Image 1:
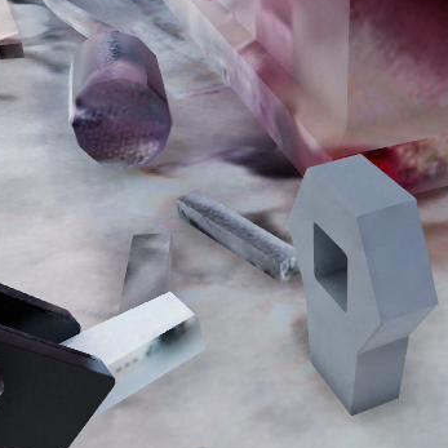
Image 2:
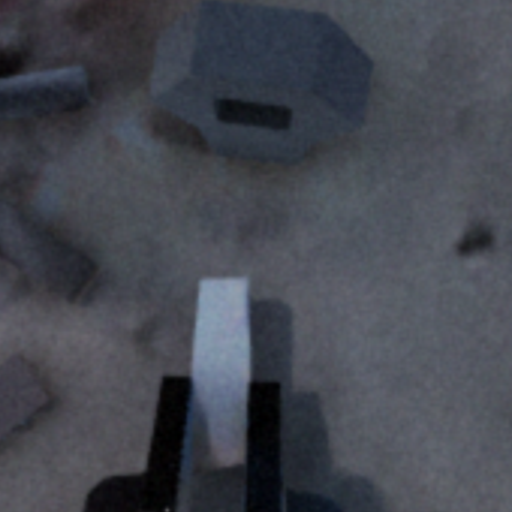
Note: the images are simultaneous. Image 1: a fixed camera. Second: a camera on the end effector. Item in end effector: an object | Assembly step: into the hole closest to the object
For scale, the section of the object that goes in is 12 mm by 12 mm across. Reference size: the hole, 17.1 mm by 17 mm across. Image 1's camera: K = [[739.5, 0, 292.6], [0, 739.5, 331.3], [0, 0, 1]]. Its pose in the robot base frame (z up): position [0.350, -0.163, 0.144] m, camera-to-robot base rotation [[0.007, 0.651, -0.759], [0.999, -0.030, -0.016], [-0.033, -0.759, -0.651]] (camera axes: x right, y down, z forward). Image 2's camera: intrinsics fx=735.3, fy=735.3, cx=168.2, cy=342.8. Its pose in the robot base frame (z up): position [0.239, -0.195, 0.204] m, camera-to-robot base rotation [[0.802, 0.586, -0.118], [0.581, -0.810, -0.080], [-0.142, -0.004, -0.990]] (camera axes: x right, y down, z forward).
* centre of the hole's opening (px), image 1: [329, 267]
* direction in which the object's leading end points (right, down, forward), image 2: [0.03, -0.99, -0.12]
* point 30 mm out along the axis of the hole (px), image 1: [213, 304]
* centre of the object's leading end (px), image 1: [190, 319]
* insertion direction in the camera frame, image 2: [0.17, -0.98, -0.02]
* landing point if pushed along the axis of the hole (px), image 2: [253, 117]

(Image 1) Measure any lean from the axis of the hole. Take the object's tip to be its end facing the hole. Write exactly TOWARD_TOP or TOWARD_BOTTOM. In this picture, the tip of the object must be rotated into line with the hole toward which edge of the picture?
TOWARD_BOTTOM
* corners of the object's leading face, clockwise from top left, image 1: [173, 287], [196, 313], [206, 350], [184, 324]

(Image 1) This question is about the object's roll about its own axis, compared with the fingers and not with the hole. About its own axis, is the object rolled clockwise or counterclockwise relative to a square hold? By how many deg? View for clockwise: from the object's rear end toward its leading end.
1° clockwise
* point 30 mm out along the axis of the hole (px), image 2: [228, 248]
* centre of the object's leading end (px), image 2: [225, 275]
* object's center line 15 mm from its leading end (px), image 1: [131, 350]
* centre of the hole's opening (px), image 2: [252, 114]
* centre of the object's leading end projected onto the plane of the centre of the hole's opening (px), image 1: [330, 274]

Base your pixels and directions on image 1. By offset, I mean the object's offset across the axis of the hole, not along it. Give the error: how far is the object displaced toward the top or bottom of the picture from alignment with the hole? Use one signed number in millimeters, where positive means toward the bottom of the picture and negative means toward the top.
+1.6 mm

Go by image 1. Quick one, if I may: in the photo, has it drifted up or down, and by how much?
Down, 1.6 mm
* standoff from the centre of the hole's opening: 35.9 mm
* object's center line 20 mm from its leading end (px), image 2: [222, 364]
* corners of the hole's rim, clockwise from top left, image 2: [211, 96], [292, 107], [290, 131], [217, 121]

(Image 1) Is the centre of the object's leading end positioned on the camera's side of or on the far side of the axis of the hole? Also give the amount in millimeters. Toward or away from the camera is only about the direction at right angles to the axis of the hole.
1.1 mm to the far side
